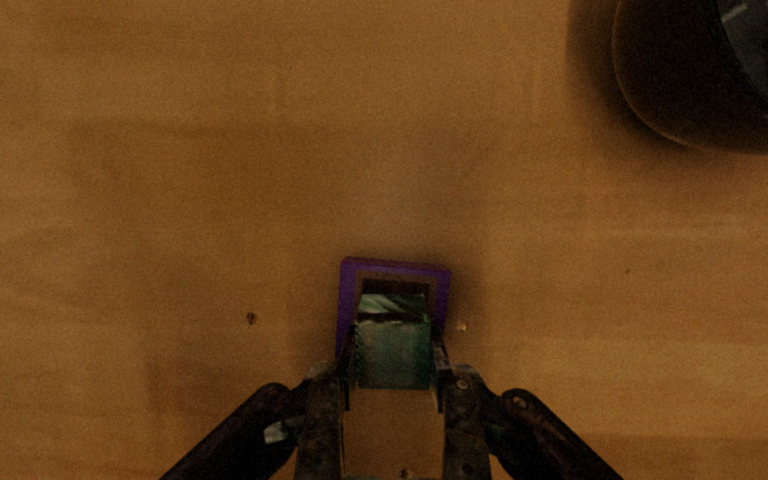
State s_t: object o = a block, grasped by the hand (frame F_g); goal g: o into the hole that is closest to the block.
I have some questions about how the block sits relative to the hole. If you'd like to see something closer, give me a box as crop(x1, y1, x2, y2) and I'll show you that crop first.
crop(310, 240, 460, 390)
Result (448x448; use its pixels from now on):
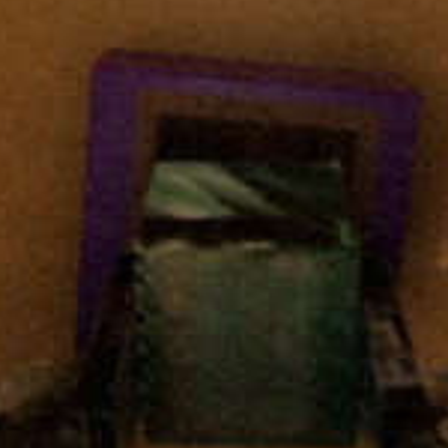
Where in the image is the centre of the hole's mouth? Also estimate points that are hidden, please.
(249, 225)
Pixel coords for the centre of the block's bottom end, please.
(250, 248)
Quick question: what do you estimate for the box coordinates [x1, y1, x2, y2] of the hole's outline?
[141, 112, 361, 335]
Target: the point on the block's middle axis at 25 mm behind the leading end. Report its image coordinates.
(249, 333)
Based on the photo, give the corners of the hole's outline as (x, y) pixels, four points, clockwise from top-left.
(157, 112), (361, 130), (339, 335), (141, 317)
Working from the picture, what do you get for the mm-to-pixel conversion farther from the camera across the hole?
4.4
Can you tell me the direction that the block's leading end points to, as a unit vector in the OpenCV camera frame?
[0.05, -0.23, 0.97]
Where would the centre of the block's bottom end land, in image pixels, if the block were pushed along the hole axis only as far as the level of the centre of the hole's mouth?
(249, 237)
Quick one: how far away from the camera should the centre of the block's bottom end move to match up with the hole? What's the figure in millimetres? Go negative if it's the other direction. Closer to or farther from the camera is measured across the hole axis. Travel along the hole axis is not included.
-2.5
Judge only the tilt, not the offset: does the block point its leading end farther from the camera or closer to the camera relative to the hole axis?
closer
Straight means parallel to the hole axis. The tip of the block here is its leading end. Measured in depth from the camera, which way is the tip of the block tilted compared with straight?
Toward the camera
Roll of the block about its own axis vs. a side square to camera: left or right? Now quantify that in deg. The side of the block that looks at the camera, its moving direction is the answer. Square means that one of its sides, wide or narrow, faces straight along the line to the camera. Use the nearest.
left, 1°
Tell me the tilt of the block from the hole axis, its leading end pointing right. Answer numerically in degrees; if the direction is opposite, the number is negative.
2
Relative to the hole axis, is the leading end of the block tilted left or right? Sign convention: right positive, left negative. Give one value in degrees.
2
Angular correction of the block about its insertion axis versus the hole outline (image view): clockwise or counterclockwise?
clockwise
